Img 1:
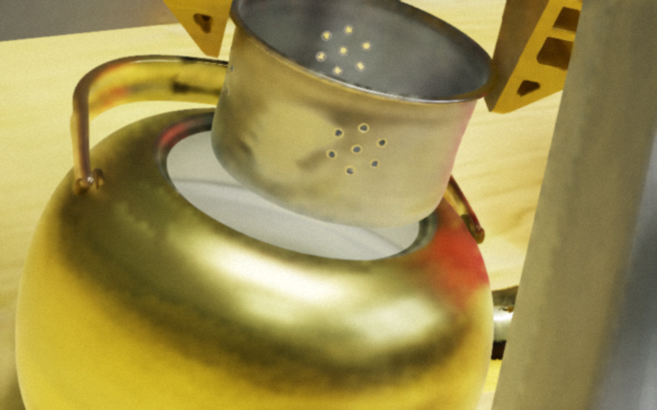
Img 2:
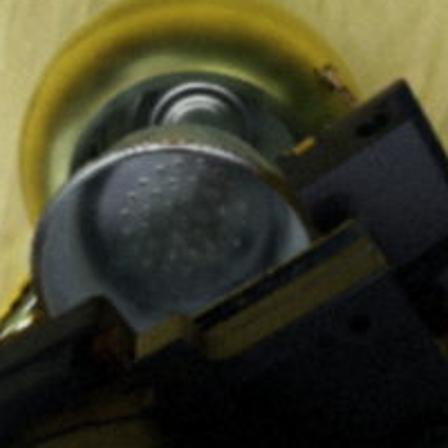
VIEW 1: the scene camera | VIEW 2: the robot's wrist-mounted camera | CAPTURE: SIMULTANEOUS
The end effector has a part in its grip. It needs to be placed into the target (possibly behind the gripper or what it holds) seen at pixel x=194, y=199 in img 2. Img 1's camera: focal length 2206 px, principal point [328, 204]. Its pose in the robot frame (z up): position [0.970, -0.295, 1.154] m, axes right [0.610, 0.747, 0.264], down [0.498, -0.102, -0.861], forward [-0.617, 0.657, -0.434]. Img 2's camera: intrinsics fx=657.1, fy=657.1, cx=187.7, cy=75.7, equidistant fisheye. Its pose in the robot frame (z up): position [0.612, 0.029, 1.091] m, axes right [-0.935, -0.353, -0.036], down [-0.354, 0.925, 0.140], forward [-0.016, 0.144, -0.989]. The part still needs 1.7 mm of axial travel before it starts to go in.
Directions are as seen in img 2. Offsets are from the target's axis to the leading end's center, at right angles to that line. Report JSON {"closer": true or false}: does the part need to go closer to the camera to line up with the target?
{"closer": true}

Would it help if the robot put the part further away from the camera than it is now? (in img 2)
No

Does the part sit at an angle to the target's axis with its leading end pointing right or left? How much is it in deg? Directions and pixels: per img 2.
0 deg

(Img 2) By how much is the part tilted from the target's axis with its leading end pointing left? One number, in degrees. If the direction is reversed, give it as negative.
0
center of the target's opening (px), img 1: [298, 183]
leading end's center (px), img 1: [322, 176]
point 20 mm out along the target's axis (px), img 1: [317, 118]
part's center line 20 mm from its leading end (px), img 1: [342, 111]
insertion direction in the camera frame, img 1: [-0.26, 0.86, 0.43]
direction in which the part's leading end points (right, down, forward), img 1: [-0.26, 0.86, 0.43]
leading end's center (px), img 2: [182, 222]
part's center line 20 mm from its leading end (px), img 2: [180, 247]
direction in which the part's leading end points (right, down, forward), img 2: [0.03, -0.14, 0.99]
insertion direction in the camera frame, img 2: [0.04, -0.14, 0.99]
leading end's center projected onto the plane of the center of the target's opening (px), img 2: [182, 220]
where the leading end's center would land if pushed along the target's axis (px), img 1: [321, 181]
